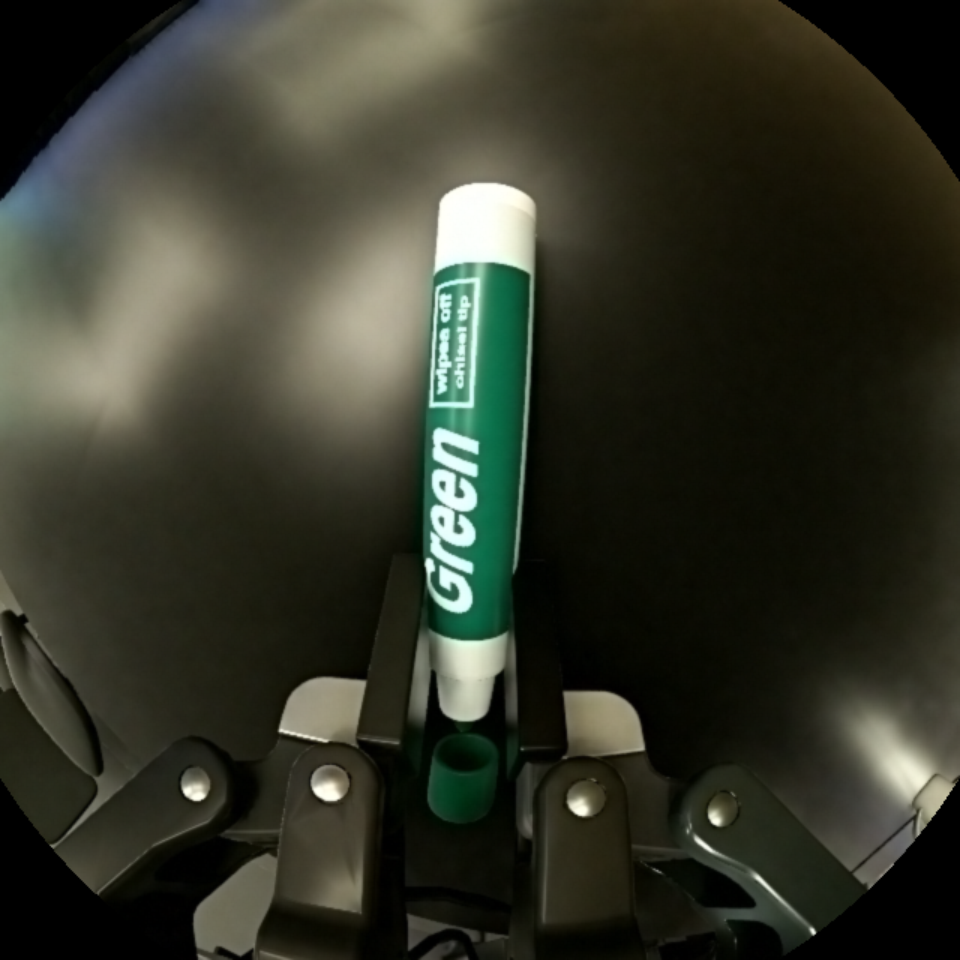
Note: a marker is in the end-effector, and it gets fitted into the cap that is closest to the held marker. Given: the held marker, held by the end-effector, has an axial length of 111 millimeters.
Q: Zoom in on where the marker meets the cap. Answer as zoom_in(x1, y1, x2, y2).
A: zoom_in(320, 570, 590, 840)
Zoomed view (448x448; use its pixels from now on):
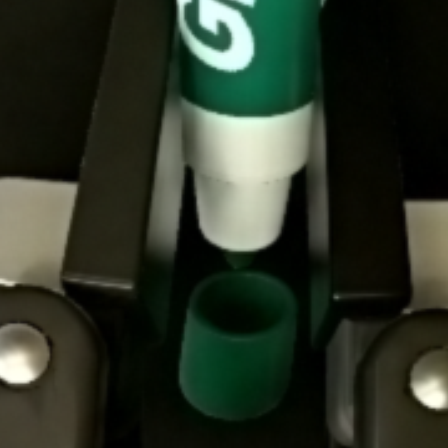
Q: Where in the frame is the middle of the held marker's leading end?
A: (239, 261)
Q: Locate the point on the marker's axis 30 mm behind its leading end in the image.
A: (246, 84)
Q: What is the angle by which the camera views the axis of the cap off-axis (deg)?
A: 42 deg
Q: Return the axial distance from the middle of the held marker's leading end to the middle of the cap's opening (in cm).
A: 0.97 cm
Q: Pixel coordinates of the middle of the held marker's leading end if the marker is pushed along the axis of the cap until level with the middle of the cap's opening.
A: (238, 304)
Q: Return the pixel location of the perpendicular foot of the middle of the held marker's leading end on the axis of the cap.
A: (244, 259)
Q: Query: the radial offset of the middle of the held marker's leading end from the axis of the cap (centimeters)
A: 0.09 cm
